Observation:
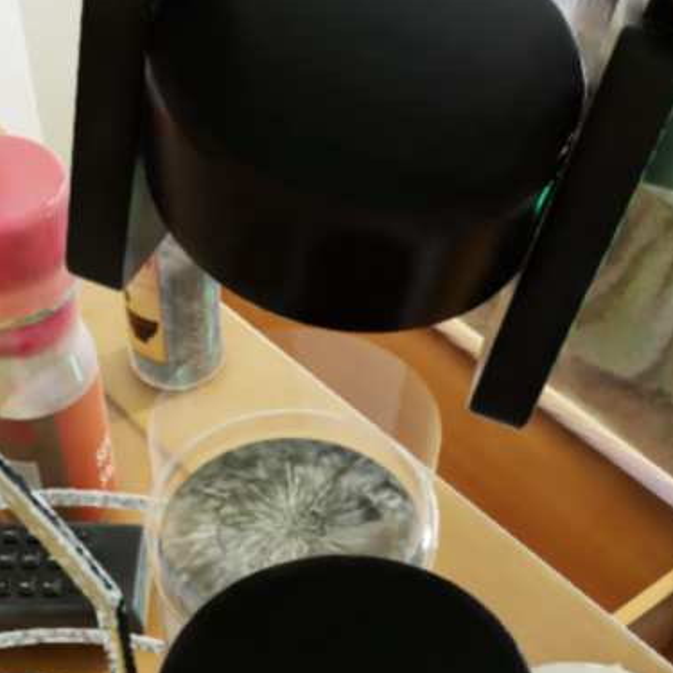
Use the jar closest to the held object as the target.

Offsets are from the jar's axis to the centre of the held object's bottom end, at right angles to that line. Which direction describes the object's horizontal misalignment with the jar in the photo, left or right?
Right
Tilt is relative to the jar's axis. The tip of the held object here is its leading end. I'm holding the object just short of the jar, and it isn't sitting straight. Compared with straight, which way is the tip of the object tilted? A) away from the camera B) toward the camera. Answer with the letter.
A
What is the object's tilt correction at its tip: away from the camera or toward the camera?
The tip needs 8.4° toward the camera.
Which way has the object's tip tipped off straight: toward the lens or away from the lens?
Away from the lens, by 8.4°.
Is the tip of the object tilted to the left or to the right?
The tip is tilted to the left.
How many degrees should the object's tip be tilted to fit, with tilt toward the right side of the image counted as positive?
7.9°
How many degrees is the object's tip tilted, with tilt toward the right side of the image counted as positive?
-7.9°
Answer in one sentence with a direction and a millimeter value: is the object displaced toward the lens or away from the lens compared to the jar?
It is displaced 4.8 mm away from the lens.
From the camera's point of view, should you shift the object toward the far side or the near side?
The near side
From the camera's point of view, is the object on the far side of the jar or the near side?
The far side
